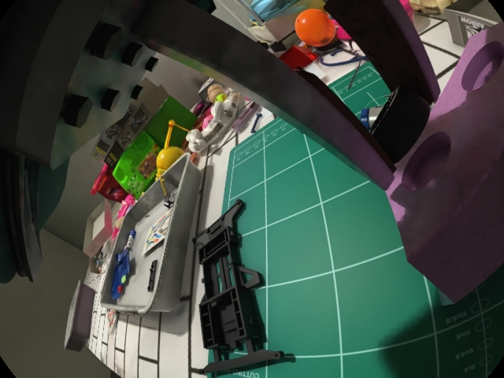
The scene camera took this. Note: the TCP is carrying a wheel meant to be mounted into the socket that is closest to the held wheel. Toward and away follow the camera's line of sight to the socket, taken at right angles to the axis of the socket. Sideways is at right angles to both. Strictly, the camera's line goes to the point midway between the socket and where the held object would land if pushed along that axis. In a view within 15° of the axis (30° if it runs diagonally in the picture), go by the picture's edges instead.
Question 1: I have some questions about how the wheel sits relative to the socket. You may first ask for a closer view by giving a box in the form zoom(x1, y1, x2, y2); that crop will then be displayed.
zoom(330, 60, 500, 230)
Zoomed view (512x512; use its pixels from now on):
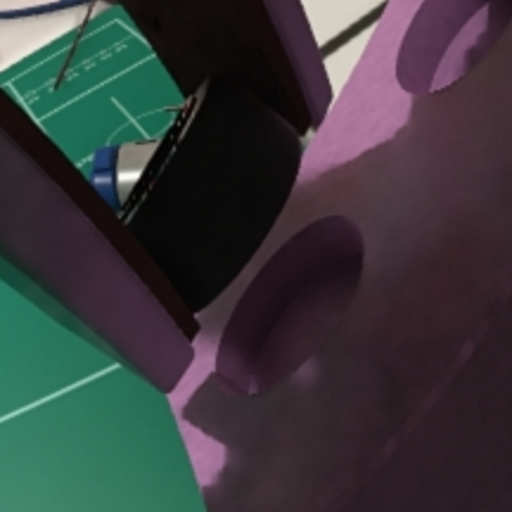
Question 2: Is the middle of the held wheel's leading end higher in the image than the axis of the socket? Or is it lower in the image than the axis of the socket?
Higher
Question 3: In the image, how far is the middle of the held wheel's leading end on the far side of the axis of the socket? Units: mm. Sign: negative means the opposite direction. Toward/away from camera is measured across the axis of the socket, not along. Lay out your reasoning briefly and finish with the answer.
Leading end at (240, 227), socket at (285, 302)
Gap along the axis ≈ 12.6 mm
Pushed straight in, it lands at (317, 302)
Its miss has a component of 24.5 px nearer to the camera
Scale that way ≈ 3.82 px/mm
Offset = 24.5 / 3.82 = 6.4 mm
Answer: -6.4
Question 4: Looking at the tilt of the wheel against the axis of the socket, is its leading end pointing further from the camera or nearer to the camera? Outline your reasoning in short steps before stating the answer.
Leading end at (240, 227)
10 mm back along its center line: (165, 169)
If it were straight, that would be at (168, 166)
The difference has a component of 2.0 px further from the camera
At about 1.77 px/mm, that's 2.0 / 1.77 = 1.1 mm
Its rear end leans asin(1.1 / 10) = 6° that way, so its leading end points nearer to the camera
Answer: Nearer
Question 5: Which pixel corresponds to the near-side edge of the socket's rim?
(322, 343)
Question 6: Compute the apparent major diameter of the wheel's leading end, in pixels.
222
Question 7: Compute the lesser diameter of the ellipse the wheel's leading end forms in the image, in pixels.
49
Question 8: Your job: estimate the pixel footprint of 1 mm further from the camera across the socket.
3.6
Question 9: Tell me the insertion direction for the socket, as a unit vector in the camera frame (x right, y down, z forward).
[0.80, 0.58, -0.14]
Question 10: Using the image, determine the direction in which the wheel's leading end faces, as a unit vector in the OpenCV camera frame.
[0.77, 0.59, -0.25]
